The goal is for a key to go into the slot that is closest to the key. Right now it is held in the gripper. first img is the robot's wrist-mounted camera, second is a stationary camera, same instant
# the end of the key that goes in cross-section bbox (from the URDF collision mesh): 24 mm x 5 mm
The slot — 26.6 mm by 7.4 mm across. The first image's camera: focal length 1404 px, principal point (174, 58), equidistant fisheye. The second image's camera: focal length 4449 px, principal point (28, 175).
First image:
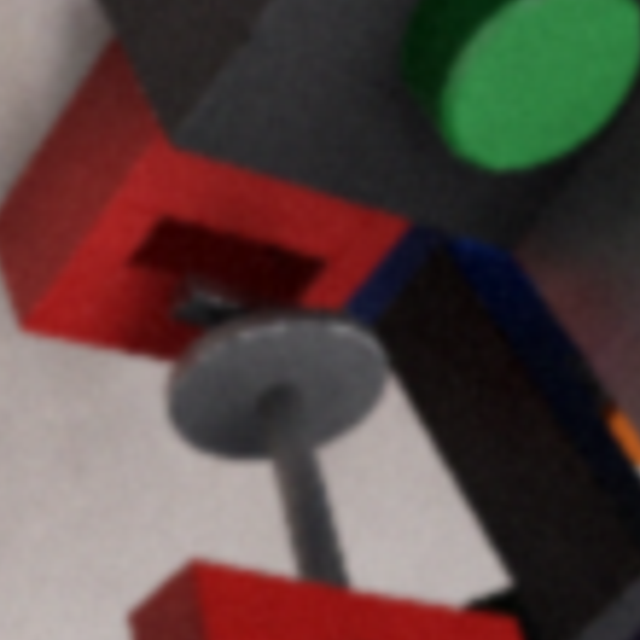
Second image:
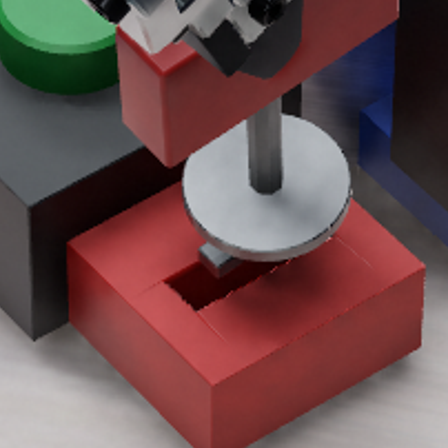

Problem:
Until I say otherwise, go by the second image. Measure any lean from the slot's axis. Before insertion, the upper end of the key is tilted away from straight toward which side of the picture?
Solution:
Left
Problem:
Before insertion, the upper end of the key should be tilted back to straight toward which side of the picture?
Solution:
Right
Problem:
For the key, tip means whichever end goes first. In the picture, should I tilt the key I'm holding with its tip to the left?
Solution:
Yes
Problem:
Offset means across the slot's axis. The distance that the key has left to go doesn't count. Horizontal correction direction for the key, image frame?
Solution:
left
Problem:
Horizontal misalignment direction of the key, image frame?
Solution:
right
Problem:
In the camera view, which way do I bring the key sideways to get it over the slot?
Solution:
To the left
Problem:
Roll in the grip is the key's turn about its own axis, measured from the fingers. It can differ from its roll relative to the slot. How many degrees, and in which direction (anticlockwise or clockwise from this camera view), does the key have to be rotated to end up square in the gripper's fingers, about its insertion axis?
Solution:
6°, anticlockwise
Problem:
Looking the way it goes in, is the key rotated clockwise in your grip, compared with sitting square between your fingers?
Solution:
Yes
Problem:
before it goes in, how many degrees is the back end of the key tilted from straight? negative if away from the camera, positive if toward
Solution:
+10°
